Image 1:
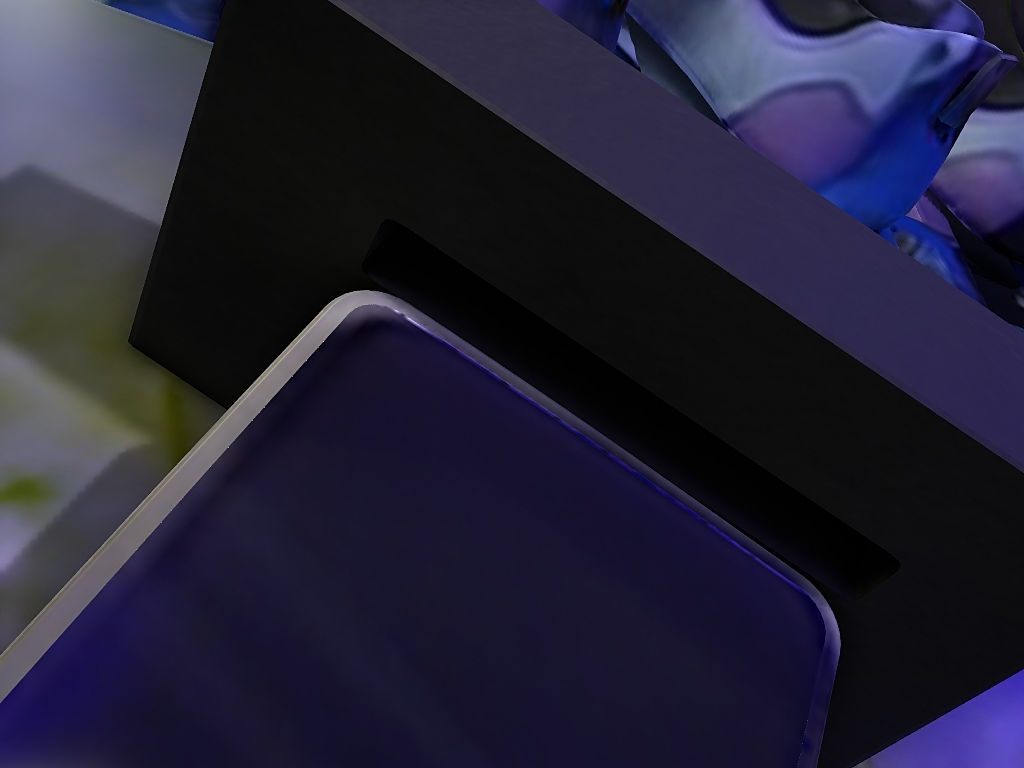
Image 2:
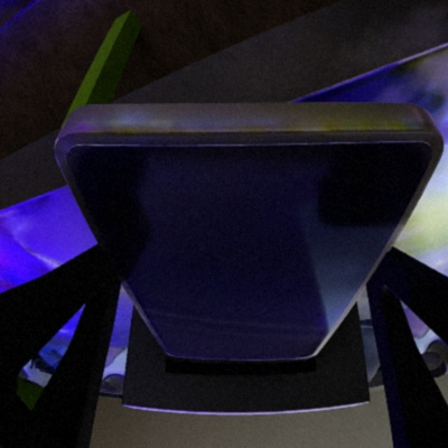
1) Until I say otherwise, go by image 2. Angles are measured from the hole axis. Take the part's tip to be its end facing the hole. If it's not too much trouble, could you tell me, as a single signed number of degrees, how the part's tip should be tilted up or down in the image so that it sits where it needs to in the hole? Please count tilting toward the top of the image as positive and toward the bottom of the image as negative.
+3°
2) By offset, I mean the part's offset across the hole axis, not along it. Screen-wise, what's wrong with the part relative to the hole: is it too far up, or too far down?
It's too far up on the screen.
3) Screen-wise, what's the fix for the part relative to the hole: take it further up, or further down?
Take it further down on the screen.
